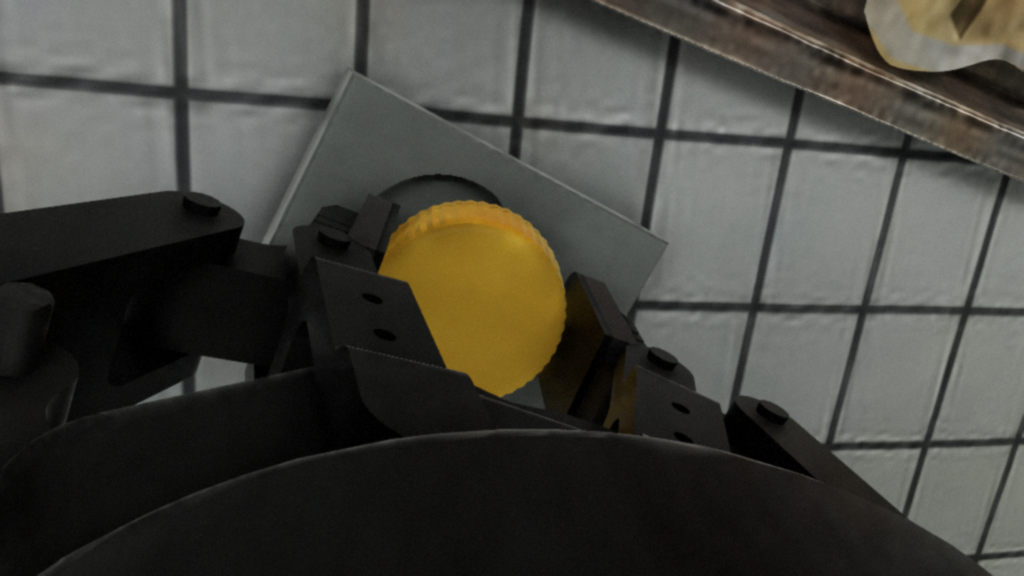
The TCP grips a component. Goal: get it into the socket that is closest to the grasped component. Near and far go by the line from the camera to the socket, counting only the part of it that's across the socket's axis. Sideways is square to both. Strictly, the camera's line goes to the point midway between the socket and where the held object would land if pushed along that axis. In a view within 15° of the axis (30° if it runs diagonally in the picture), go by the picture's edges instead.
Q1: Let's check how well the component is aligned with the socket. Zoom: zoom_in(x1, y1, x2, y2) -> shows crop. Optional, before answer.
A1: zoom_in(320, 70, 680, 430)
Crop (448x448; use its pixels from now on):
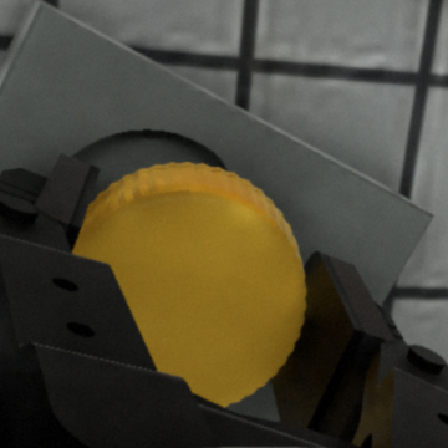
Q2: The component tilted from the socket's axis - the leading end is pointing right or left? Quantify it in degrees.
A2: 9° right
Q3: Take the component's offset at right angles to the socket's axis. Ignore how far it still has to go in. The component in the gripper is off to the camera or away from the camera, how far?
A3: Away from the camera, 2.0 mm.
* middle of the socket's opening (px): (144, 241)
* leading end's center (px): (182, 277)
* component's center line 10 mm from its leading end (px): (183, 298)
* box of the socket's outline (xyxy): [28, 129, 253, 346]
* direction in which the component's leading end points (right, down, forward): [-0.07, -0.34, 0.94]
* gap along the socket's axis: 1.89 cm
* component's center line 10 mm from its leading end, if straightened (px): (195, 298)
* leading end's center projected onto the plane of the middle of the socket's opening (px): (162, 243)
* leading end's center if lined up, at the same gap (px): (162, 275)
